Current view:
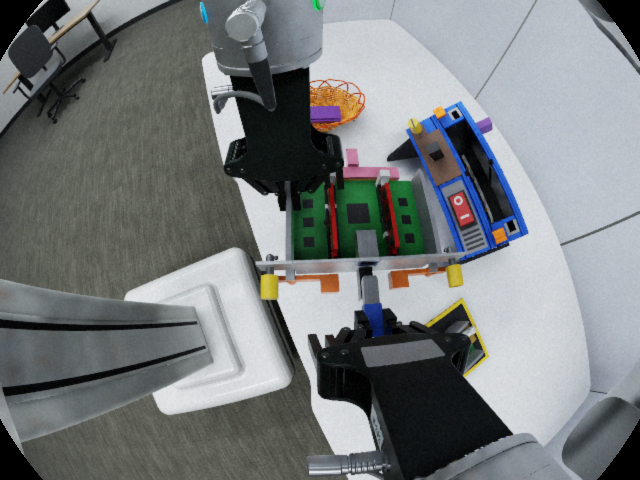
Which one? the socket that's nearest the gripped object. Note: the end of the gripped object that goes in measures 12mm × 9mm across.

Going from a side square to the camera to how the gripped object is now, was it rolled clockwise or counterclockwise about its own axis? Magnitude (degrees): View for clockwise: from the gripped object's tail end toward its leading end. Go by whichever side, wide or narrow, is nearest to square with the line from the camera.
Unclear from this view: probably between 35° clockwise and 3° clockwise. I'd look again from closer, or from another side.
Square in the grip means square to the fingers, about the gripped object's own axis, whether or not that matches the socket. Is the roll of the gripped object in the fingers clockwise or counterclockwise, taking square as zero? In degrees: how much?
Can't tell exactly from this view: probably between 18° clockwise and 14° counterclockwise. A closer look or another angle would help.
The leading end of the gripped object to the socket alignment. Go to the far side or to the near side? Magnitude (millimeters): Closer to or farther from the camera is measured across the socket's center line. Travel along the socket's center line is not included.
Unclear from this view: probably between 8.0 mm to the near side and 7.0 mm to the far side. A closer look or another angle would help.
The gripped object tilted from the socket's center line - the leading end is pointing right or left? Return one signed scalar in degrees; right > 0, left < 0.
0
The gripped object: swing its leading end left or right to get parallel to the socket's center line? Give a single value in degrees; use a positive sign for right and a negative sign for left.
0
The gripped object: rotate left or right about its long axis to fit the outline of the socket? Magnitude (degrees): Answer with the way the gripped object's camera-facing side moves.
Hard to tell from this view: probably between 18° left and 14° right. A closer look or another angle would help.
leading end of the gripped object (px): (369, 276)
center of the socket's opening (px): (367, 263)
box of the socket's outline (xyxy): [359, 261, 376, 265]
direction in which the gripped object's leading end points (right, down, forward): [-0.04, -0.93, 0.37]
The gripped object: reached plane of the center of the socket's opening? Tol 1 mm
no
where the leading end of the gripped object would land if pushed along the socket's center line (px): (367, 262)
